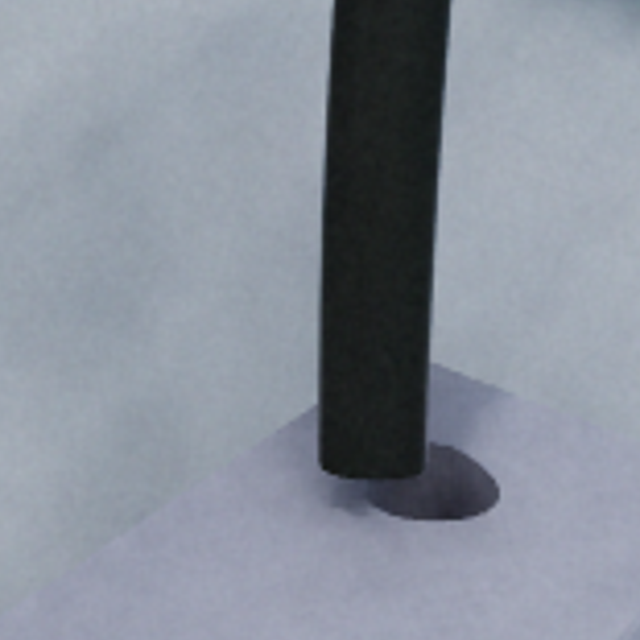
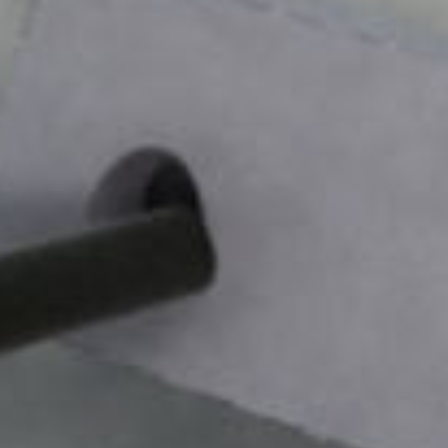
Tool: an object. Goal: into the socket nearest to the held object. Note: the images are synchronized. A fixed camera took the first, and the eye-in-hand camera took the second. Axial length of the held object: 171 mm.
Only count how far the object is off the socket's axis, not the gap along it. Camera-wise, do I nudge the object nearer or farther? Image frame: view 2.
farther
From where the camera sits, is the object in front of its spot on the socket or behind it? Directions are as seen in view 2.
in front
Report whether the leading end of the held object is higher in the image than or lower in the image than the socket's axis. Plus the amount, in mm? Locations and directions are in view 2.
4.1 mm lower
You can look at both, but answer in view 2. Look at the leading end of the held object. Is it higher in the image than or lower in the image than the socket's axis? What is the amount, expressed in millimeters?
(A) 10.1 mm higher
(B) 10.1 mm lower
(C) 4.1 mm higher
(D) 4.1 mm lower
D
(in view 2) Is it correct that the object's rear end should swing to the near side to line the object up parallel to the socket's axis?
yes
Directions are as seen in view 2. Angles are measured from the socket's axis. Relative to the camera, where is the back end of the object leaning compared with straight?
Away from the camera
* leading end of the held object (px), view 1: (372, 458)
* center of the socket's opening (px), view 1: (431, 483)
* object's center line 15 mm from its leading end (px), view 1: (378, 240)
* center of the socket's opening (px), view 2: (146, 207)
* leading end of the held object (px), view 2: (174, 253)
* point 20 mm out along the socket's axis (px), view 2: (73, 223)
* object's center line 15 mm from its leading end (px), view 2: (88, 278)
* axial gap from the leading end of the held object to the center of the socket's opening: 3.3 mm
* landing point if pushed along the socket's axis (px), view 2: (185, 250)
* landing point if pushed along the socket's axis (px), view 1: (372, 498)
